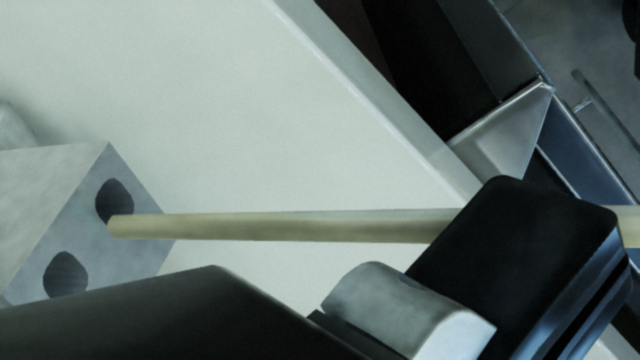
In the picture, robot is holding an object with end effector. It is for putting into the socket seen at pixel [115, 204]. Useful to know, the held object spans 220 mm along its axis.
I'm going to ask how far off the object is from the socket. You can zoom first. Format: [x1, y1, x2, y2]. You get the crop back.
[60, 110, 260, 310]
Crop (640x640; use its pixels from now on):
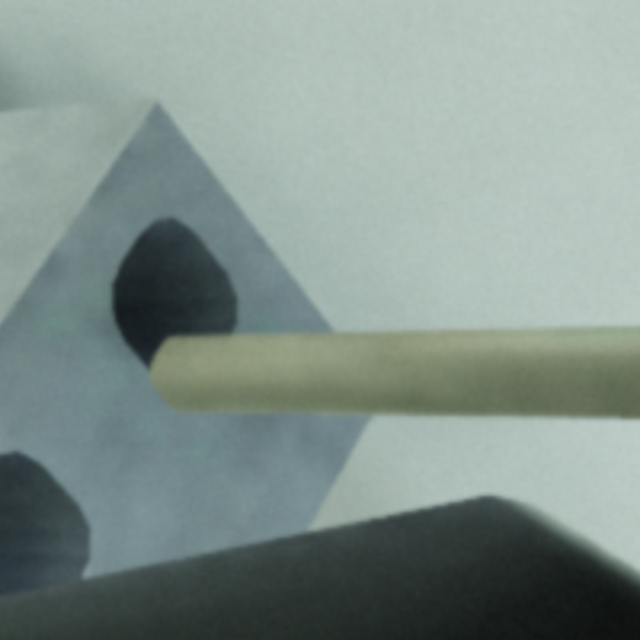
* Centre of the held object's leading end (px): [178, 374]
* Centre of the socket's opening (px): [176, 303]
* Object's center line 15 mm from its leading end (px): [355, 374]
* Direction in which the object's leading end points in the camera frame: [-0.87, 0.03, 0.49]
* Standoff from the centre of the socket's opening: 0.0064 m
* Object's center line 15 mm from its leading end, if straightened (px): [354, 370]
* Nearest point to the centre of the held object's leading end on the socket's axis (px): [245, 300]
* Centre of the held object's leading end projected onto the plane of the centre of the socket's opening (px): [108, 375]

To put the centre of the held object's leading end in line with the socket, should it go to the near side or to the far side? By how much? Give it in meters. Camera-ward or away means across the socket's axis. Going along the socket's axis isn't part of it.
Far side, 0.0063 m

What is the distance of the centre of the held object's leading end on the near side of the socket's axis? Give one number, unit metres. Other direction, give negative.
0.0063

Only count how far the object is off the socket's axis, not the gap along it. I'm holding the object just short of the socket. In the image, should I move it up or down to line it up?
up

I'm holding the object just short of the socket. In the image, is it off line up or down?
down

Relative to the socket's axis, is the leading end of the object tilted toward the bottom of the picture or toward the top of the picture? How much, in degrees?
Up, 0.9 degrees
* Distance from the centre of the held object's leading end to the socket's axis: 0.0079 m
